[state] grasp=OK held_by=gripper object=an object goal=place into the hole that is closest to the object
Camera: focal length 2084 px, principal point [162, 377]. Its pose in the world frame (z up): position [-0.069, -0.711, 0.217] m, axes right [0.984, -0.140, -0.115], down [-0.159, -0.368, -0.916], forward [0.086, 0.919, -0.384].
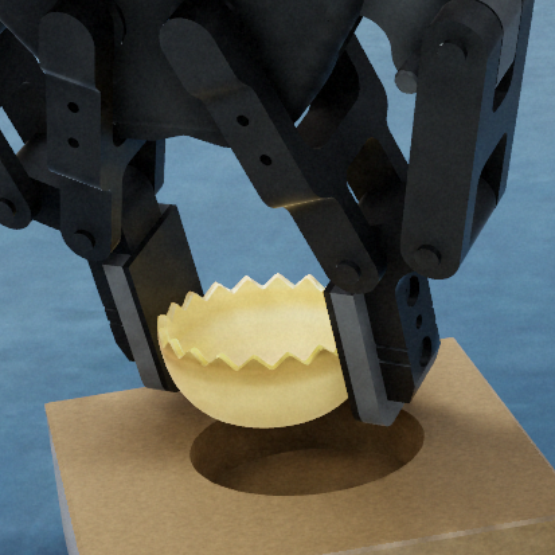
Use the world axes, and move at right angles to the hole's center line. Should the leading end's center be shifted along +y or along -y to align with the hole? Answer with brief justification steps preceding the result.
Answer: Move right ≈ 6.2 mm, along [0.99, -0.16, 0.00]
Move farther from the camera ≈ -15.0 mm, along [0.16, 0.99, 0.00]
y: 6.2 × -0.16 + -15.0 × 0.99 = -15.8 mm
Final answer: -y
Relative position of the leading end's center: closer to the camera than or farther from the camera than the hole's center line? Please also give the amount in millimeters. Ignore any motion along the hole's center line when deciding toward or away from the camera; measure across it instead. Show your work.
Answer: Leading end at [273, 404], hole at [306, 443]
Gap along the axis ≈ 2.9 mm
Pushed straight in, it lands at [274, 416]
Its miss has a component of 29.0 px farther from the camera
Scale that way ≈ 1.94 px/mm
Offset = 29.0 / 1.94 = 14.9 mm
Final answer: 14.9 mm farther
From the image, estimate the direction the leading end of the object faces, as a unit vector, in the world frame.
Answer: [-0.02, 0.02, -1.00]
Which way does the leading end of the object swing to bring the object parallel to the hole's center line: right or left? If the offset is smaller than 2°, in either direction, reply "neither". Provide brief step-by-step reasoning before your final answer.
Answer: Leading end at [273, 404]
20 mm back along its center line: [266, 319]
If it were straight, that would be at [264, 319]
The difference has a component of 2.4 px right
At about 4.72 px/mm, that's 2.4 / 4.72 = 0.5 mm
Its rear end leans asin(0.5 / 20) = 1° that way, so its leading end points left
Final answer: neither
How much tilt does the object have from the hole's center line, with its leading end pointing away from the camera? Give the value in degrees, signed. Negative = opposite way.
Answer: 1
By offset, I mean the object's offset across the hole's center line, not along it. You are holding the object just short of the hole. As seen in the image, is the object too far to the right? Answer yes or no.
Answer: No
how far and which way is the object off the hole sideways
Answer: 6.2 mm left
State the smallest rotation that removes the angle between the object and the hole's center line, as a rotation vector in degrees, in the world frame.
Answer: [-1, -1, 0]
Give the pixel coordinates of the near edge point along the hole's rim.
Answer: [312, 494]
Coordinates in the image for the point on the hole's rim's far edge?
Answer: [300, 396]
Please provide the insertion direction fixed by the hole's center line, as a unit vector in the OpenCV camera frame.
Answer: [0.11, 0.92, 0.38]
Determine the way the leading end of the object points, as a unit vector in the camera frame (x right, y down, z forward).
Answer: [0.09, 0.91, 0.40]
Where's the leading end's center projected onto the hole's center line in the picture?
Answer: [305, 430]
